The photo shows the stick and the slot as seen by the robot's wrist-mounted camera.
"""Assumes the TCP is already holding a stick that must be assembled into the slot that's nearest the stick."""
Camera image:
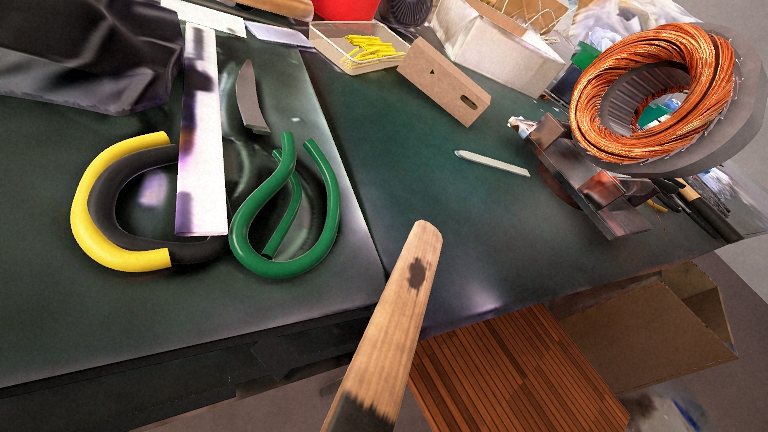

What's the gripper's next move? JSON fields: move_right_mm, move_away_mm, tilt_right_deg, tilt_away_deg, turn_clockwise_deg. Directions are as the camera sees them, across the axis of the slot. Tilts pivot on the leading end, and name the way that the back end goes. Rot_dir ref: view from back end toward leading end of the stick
{"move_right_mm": 1.4, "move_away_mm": 1.7, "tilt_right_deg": 2, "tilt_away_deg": -4, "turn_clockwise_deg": 0}

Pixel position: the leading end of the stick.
(431, 225)

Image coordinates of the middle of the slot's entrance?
(468, 102)

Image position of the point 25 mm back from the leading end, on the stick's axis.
(421, 254)

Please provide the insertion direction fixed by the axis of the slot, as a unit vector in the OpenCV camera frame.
[0.31, -0.62, 0.72]

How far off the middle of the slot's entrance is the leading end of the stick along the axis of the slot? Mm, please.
Unclear at this size: probably 233 to 275 mm. A closer look would settle it.

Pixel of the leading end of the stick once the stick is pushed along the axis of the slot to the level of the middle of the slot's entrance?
(468, 101)
